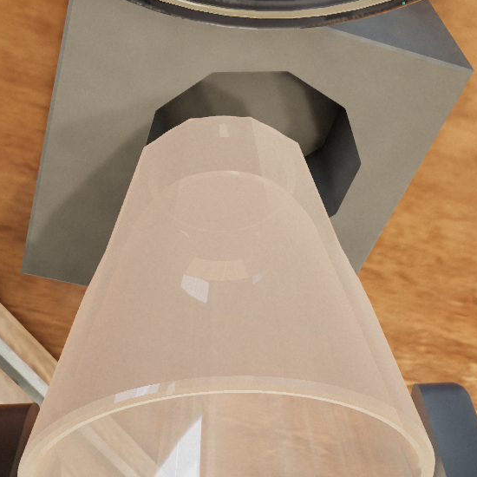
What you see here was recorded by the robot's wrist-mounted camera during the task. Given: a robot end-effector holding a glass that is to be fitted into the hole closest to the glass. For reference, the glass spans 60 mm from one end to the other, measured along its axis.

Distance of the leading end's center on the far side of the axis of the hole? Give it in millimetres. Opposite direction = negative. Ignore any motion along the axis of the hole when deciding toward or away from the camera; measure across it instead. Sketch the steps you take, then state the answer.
Leading end at (222, 181), hole at (250, 165)
Gap along the axis ≈ 11.2 mm
Pushed straight in, it lands at (223, 150)
Its miss has a component of 15.4 px nearer to the camera
Scale that way ≈ 3.79 px/mm
Offset = 15.4 / 3.79 = 4.1 mm
=> -4.1

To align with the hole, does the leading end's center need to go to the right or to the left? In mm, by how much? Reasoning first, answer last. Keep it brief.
Leading end at (222, 181), hole at (250, 165)
Gap along the axis ≈ 11.2 mm
Pushed straight in, it lands at (223, 150)
Its miss has a component of 27.5 px to the left
Scale that way ≈ 4.63 px/mm
Offset = 27.5 / 4.63 = 5.9 mm
=> 5.9 mm right

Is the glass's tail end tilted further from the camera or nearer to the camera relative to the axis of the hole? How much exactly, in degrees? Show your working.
If it were straight, the glass would be seen about 37° from end-on
It's seen about 43° from end-on
Its tail end leans 43 - 37 = 6° further from the camera, so its leading end points nearer to the camera
=> 6 deg further

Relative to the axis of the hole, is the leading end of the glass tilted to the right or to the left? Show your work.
Leading end at (222, 181)
50 mm back along its center line: (227, 423)
If it were straight, that would be at (217, 402)
The difference has a component of 9.6 px to the right
At about 7.18 px/mm, that's 9.6 / 7.18 = 1.3 mm
Its tail end leans asin(1.3 / 50) = 1° that way, so its leading end points to the left
=> Left

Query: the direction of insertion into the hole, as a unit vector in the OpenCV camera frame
[-0.01, -0.56, 0.83]

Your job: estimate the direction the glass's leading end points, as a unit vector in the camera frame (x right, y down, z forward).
[-0.04, -0.64, 0.77]

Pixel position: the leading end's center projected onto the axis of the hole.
(252, 197)

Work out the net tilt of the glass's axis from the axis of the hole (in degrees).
6
